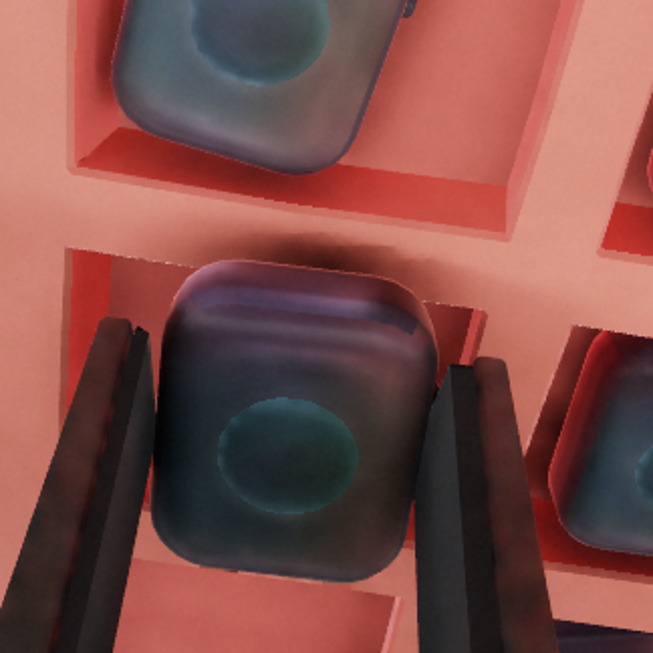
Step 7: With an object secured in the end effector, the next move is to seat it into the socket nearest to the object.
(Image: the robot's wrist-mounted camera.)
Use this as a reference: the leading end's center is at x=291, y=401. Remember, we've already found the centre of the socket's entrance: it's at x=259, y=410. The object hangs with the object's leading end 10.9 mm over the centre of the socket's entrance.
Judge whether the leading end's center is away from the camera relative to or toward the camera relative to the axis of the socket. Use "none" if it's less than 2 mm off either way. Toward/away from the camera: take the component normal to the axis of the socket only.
toward
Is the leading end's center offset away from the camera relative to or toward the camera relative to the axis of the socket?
toward
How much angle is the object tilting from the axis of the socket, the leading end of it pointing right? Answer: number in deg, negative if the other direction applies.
0
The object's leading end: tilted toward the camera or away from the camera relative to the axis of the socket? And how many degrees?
away, 6 deg
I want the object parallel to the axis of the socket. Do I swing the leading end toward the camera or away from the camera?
toward
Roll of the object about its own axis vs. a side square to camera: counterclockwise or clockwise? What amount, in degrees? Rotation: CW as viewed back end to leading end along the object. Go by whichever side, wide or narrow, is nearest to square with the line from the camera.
clockwise, 3 deg
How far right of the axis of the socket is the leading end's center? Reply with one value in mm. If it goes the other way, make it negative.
5.1
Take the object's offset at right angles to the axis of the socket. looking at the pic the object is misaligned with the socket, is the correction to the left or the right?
to the left
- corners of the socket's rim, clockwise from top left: x=71, y=247, x=489, y=312, x=419, y=549, x=60, y=494
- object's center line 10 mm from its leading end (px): x=288, y=446
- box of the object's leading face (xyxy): [157, 247, 440, 538]
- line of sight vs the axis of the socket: 44 deg
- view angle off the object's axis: 37 deg
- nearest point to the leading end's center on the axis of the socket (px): x=252, y=460
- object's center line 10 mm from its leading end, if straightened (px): x=287, y=451
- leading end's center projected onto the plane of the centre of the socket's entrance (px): x=295, y=354
